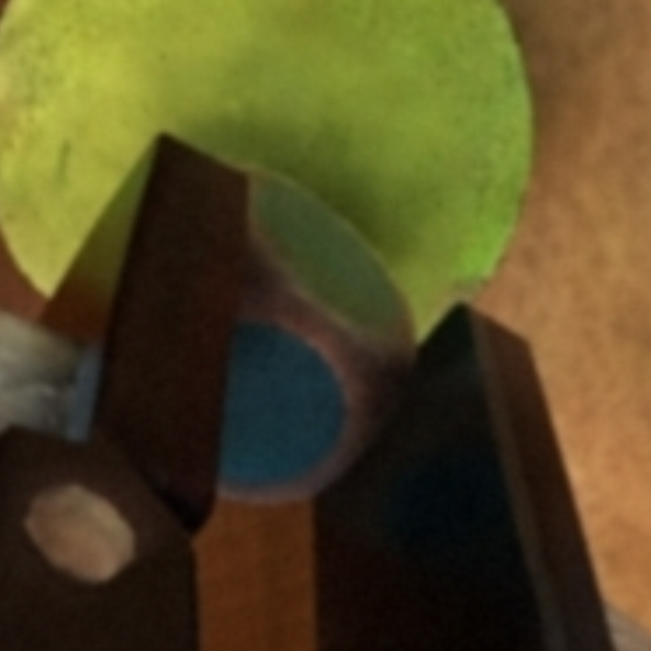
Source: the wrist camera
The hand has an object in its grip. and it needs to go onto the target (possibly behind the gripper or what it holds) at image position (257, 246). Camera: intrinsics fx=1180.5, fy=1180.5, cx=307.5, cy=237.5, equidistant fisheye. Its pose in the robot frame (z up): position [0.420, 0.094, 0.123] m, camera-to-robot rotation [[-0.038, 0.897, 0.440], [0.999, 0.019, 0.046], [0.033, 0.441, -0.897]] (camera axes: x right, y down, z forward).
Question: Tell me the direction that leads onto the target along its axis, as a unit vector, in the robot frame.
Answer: [0.00, 0.00, -1.00]
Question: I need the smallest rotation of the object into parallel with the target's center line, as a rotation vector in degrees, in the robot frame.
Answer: [1, 0, 0]
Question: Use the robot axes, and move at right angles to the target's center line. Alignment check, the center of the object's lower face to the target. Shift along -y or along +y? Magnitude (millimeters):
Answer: -y, 0.5 mm
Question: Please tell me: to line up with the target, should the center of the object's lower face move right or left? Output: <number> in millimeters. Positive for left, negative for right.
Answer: 0.5
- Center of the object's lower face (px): (262, 274)
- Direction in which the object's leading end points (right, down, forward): [-0.04, -0.45, 0.89]
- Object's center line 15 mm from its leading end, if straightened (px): (262, 364)
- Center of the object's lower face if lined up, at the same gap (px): (257, 272)
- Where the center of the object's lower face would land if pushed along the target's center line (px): (262, 248)
